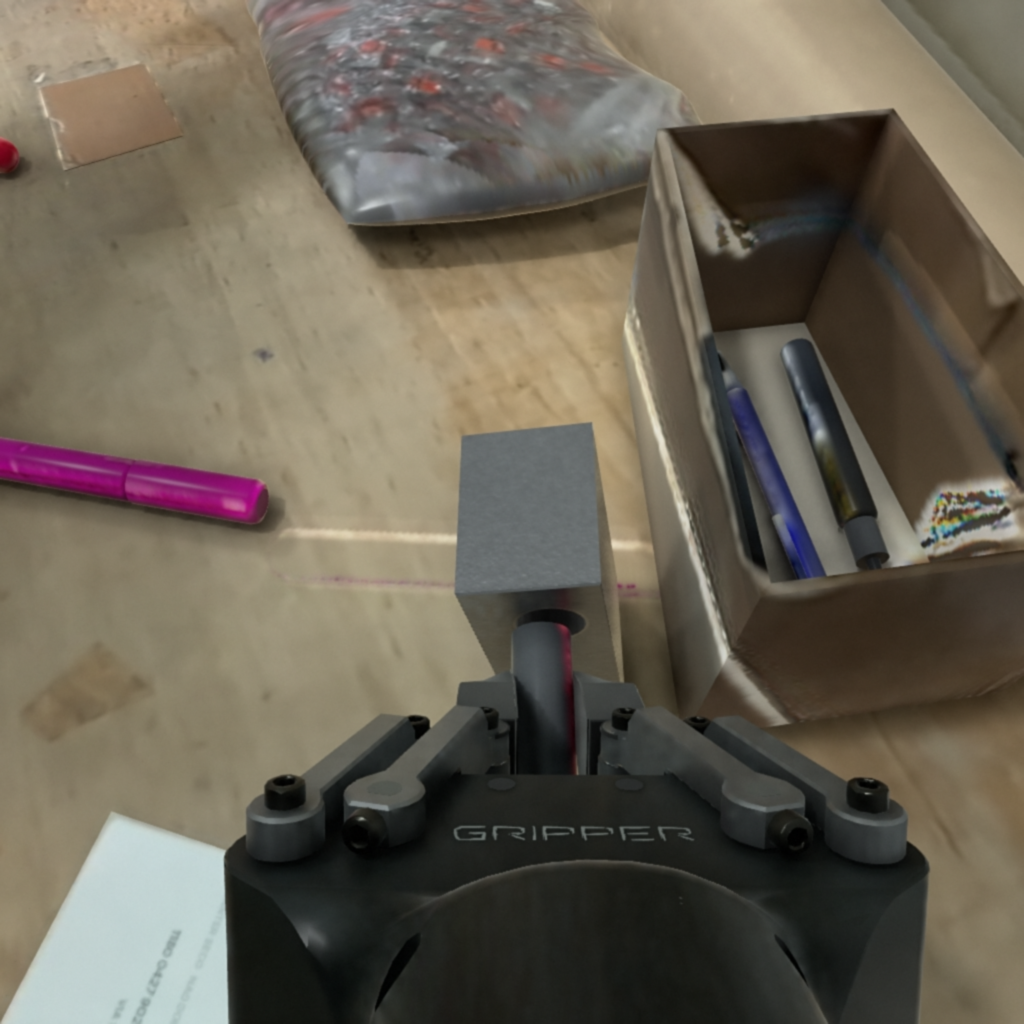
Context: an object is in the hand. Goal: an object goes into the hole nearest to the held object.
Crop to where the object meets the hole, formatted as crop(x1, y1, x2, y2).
crop(430, 570, 720, 860)
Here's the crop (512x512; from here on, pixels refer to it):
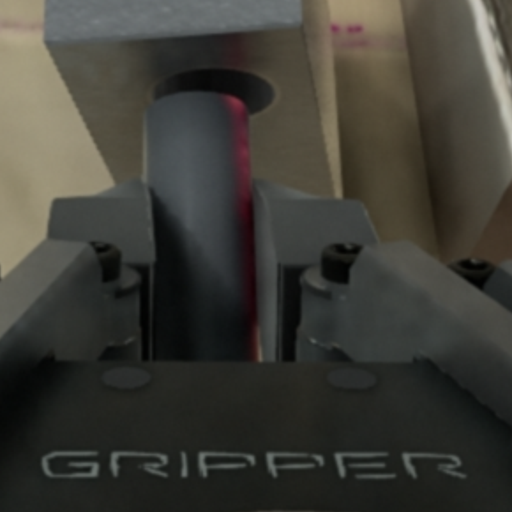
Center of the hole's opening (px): [213, 95]
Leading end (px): [196, 114]
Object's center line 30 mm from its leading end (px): [201, 316]
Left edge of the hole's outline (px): [151, 96]
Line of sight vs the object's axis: 65 deg
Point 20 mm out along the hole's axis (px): [216, 225]
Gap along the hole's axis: 3.0 mm
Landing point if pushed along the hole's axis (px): [196, 95]
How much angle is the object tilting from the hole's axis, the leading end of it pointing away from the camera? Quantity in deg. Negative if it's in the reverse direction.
1
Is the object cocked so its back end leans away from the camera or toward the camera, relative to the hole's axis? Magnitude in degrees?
Toward, 1 deg
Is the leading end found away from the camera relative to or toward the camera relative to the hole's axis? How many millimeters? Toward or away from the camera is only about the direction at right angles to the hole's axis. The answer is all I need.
0.0 mm
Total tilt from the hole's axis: 1 deg
